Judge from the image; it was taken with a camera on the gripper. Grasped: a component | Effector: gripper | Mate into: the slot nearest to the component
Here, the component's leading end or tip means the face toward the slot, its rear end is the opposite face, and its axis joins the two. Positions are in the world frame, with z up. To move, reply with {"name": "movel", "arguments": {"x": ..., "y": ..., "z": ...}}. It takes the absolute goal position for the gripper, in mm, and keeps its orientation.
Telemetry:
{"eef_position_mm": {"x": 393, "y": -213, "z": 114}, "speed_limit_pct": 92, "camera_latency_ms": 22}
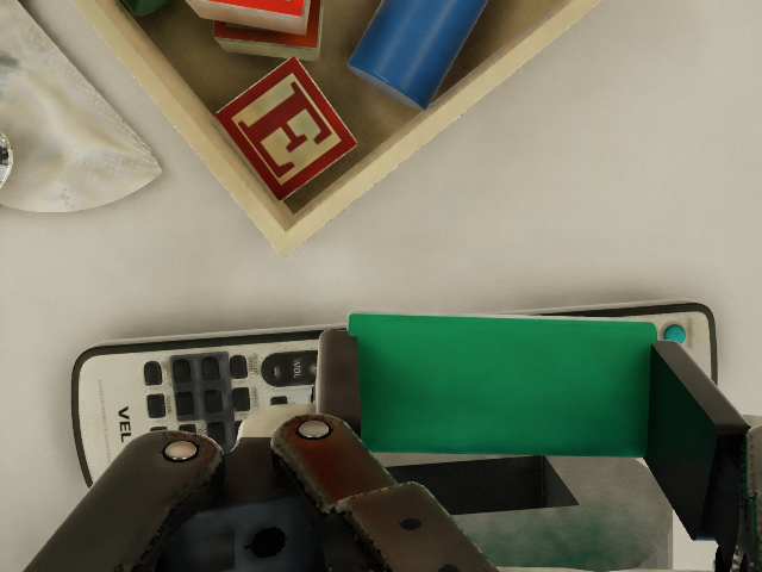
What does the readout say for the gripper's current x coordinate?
393

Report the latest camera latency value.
22 ms
